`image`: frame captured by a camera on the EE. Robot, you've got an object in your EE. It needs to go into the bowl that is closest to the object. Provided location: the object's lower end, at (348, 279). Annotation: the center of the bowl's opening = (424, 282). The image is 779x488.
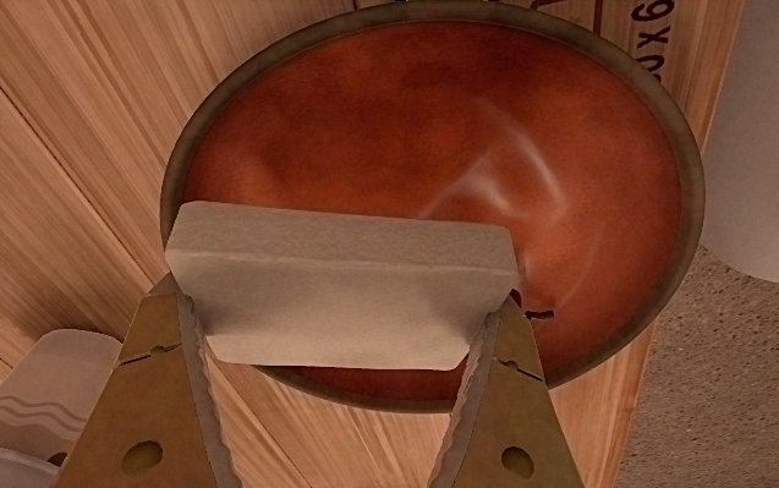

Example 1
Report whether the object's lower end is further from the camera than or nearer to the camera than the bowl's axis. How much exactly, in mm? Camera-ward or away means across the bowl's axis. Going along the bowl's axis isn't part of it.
Nearer, 15 mm
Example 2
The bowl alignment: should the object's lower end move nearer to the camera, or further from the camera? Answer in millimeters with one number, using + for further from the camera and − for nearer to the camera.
15
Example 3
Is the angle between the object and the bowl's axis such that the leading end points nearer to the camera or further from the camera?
Nearer
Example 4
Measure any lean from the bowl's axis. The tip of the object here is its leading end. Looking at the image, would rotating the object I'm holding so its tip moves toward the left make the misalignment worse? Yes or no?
Yes
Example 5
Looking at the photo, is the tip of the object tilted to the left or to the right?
To the left.
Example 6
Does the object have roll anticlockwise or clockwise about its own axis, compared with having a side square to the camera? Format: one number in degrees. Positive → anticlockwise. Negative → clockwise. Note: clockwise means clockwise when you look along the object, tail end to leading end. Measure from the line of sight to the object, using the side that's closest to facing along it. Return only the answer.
-2
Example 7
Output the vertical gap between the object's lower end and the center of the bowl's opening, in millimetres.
16 mm
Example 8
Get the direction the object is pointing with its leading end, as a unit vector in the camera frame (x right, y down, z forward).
[-0.02, -0.82, 0.58]
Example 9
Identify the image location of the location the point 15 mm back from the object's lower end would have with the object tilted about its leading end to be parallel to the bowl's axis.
(343, 311)
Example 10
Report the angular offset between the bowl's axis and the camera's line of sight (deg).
44°
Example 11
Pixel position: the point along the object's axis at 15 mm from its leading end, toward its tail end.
(346, 318)
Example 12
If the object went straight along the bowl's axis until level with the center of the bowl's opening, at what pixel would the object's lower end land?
(352, 251)
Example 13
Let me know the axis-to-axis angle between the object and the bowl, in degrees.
16°
